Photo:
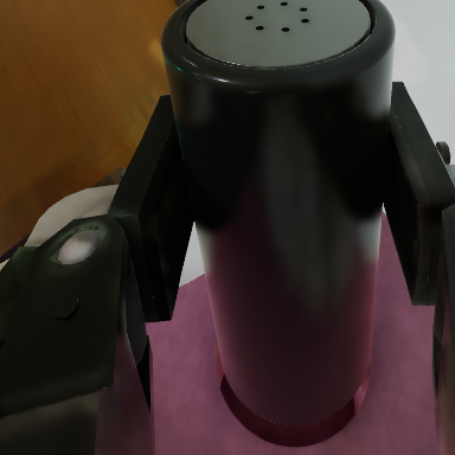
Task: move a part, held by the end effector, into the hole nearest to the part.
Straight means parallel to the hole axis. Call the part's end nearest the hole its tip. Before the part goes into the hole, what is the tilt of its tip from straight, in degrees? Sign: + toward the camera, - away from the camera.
+4.0°
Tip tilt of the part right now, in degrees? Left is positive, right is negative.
-6.3°
